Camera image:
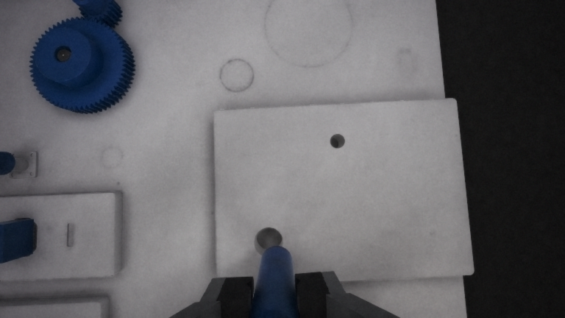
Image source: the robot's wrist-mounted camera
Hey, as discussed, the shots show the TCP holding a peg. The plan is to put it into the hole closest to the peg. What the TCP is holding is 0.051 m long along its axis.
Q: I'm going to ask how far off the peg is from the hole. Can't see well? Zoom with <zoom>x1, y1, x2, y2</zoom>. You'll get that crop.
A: <zoom>200, 178, 340, 318</zoom>
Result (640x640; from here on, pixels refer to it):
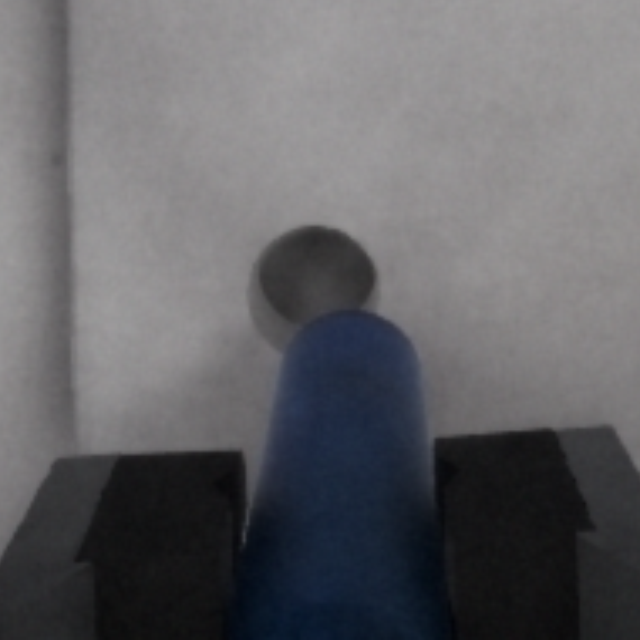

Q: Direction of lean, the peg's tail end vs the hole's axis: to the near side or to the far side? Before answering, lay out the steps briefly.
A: If it were straight, the peg would be seen about 19° from end-on
It's seen about 23° from end-on
Its tail end leans 23 - 19 = 4° to the far side, so its leading end points to the near side
=> Far side

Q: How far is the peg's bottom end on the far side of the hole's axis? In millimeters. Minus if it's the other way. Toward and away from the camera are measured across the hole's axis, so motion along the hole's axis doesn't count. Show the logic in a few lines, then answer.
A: Leading end at (350, 379), hole at (313, 293)
Gap along the axis ≈ 18.8 mm
Pushed straight in, it lands at (354, 326)
Its miss has a component of 27.0 px to the far side
Scale that way ≈ 7.96 px/mm
Offset = 27.0 / 7.96 = 3.4 mm
=> 3.4

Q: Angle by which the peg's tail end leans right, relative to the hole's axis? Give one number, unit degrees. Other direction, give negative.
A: 1

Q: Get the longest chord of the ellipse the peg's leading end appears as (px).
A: 145 px

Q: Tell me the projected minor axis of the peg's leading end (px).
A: 143 px

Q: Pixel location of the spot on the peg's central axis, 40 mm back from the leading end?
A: (341, 616)

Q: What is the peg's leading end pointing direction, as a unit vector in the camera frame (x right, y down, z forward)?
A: [-0.01, 0.01, 1.00]

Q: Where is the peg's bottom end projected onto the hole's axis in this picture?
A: (303, 341)

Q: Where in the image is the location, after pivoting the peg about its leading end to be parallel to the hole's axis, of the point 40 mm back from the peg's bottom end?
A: (335, 578)
